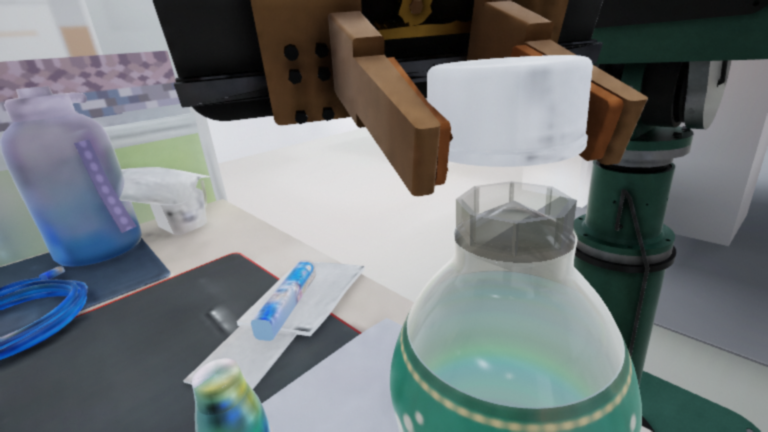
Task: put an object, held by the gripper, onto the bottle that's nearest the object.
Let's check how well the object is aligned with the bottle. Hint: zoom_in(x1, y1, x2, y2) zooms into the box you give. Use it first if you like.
zoom_in(350, 30, 610, 290)
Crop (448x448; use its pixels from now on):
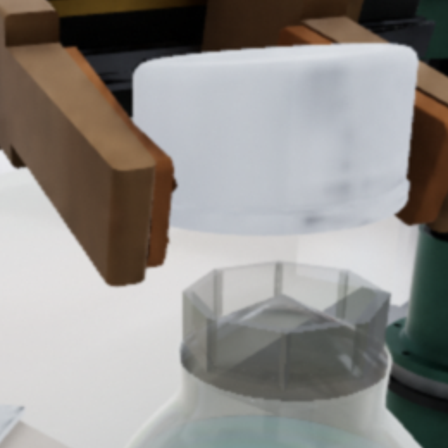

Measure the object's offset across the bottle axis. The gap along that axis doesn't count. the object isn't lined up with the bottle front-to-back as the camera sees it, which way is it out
forward, toward the camera

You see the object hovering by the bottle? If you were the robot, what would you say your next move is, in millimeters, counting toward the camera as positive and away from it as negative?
-3.4 mm

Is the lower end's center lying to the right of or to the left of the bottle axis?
Left

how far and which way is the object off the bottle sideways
2.9 mm left

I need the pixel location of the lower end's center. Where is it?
(261, 200)

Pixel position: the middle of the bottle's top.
(282, 292)

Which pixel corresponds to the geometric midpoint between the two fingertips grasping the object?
(308, 198)

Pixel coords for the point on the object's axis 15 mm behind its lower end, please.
(267, 63)

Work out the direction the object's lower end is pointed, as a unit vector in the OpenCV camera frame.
[0.07, 0.92, 0.39]

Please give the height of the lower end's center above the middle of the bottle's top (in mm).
12.8 mm

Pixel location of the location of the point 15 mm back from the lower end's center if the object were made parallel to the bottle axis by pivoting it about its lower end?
(266, 63)

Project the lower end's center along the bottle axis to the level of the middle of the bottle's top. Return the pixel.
(258, 301)

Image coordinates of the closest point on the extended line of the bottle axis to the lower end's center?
(287, 192)

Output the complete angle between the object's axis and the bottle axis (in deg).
0.5°
